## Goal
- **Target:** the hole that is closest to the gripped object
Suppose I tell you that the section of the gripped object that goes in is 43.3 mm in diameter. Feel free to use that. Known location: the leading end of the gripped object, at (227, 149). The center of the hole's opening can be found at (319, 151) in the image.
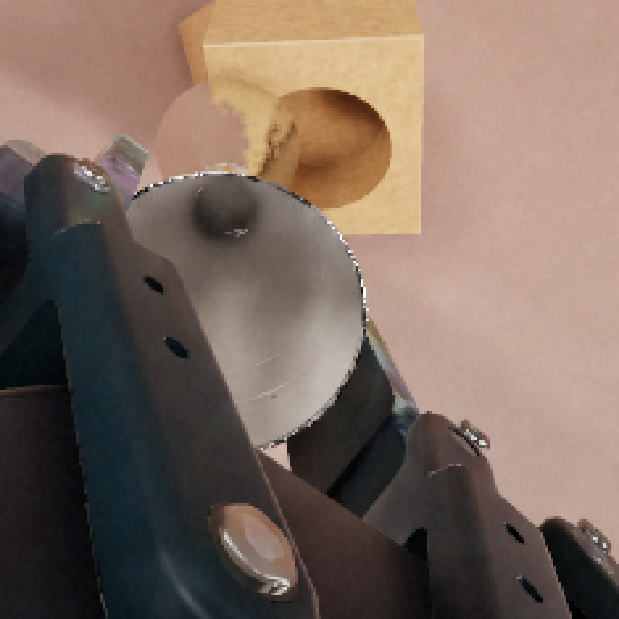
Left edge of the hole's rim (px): (248, 143)
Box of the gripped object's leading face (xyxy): [156, 78, 299, 217]
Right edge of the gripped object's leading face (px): (299, 155)
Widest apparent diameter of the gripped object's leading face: 144 px
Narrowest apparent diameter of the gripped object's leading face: 139 px
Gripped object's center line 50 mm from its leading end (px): (224, 197)
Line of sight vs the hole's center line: 32 deg
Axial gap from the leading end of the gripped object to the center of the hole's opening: 8.9 mm
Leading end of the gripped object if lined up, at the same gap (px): (319, 166)
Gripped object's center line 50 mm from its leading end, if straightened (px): (205, 256)
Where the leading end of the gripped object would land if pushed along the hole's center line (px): (230, 134)
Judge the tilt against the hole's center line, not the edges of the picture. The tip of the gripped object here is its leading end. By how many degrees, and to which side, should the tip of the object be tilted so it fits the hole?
4° to the right
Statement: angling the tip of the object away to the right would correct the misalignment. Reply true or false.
true
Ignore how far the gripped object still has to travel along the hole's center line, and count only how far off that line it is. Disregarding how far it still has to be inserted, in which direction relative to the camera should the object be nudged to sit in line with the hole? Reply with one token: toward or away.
away
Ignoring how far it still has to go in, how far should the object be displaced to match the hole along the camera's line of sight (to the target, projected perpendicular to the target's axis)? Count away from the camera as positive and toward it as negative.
+2.8 mm
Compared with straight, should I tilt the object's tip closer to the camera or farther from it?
Closer to the camera.
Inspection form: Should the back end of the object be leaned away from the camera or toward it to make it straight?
The back end should be leaned 19° away from the camera.
